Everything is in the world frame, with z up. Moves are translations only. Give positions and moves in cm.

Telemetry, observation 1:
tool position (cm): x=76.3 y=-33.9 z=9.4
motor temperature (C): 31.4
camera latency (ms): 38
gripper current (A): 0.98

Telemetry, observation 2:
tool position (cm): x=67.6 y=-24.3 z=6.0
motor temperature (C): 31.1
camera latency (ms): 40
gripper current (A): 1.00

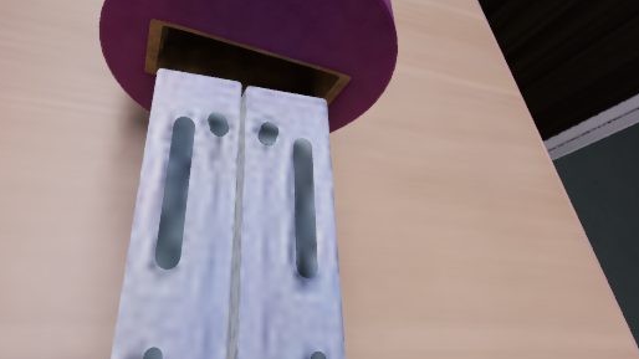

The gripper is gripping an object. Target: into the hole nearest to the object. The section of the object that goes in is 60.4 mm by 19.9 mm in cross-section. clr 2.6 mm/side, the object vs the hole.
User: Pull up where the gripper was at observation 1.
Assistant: x=76.3 y=-33.9 z=9.4
